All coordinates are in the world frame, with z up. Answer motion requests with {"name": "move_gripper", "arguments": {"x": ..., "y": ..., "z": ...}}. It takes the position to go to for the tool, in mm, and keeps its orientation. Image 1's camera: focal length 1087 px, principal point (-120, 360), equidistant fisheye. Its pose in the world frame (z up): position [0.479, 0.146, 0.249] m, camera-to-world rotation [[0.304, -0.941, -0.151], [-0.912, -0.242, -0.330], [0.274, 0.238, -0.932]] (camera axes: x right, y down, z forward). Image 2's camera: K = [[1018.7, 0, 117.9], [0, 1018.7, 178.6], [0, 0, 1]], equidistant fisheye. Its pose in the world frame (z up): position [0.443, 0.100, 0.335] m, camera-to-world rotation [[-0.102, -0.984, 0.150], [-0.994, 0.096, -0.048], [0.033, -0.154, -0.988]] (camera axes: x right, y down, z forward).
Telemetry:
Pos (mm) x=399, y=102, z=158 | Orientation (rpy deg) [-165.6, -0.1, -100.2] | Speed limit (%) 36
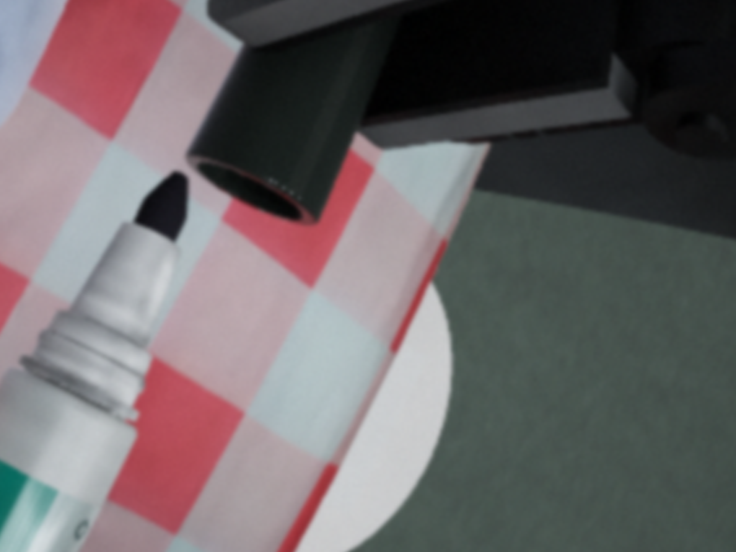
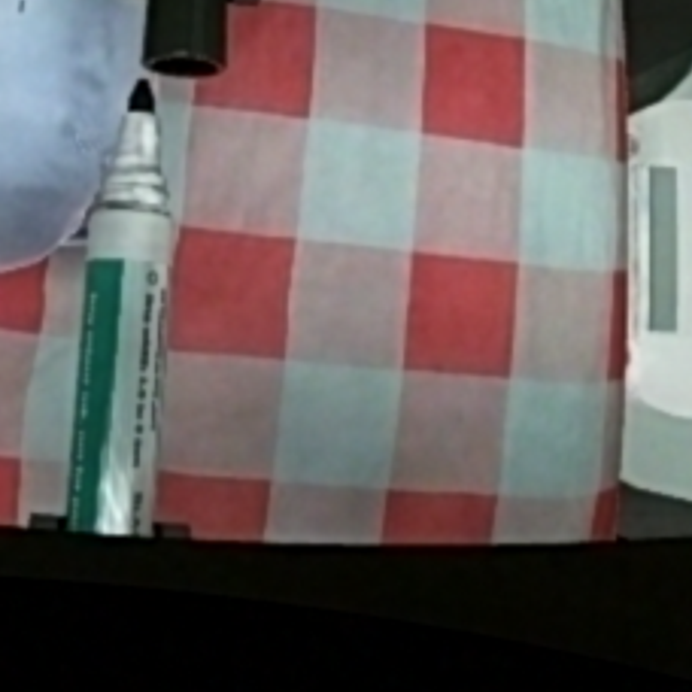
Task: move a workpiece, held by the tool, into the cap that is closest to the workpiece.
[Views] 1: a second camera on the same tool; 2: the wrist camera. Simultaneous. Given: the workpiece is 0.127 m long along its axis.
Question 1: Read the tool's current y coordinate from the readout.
102
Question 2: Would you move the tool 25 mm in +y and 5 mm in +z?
{"name": "move_gripper", "arguments": {"x": 399, "y": 127, "z": 163}}
